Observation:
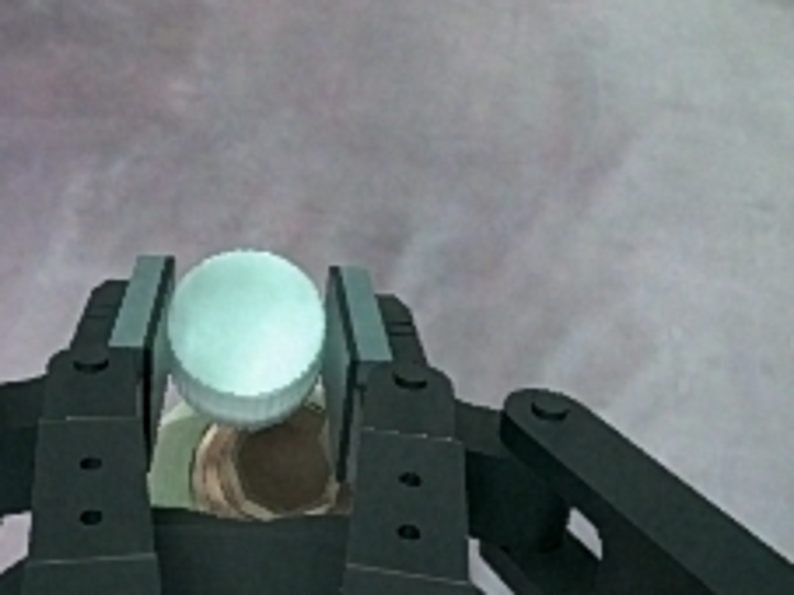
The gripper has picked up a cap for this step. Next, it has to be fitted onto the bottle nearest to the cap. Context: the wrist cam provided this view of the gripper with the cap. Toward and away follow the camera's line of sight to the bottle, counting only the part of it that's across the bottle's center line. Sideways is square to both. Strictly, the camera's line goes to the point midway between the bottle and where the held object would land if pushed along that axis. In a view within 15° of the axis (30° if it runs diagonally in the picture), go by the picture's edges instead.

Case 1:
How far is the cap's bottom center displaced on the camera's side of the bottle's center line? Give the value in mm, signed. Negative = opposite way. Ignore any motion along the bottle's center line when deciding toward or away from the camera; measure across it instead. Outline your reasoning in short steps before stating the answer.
Bottom at [245, 355], bottle at [289, 456]
Gap along the axis ≈ 15.6 mm
Pushed straight on, it lands at [238, 379]
Its miss has a component of 52.2 px further from the camera
Scale that way ≈ 4.94 px/mm
Offset = 52.2 / 4.94 = 10.6 mm
Answer: -10.6
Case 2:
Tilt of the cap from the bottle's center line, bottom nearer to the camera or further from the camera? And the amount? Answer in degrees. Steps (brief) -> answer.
If it were straight, the cap would be seen about 19° from end-on
It's seen about 22° from end-on
Its top leans 22 - 19 = 3° further from the camera, so its bottom points nearer to the camera
Answer: nearer, 3°
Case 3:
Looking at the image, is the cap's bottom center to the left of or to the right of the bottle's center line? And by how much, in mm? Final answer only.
left, 15.0 mm
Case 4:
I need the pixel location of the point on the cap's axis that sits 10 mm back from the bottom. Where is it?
[245, 333]
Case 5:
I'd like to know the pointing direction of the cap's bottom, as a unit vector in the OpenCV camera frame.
[-0.03, 0.49, 0.87]
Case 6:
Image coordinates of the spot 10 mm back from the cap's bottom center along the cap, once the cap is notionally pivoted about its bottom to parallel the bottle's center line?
[250, 337]
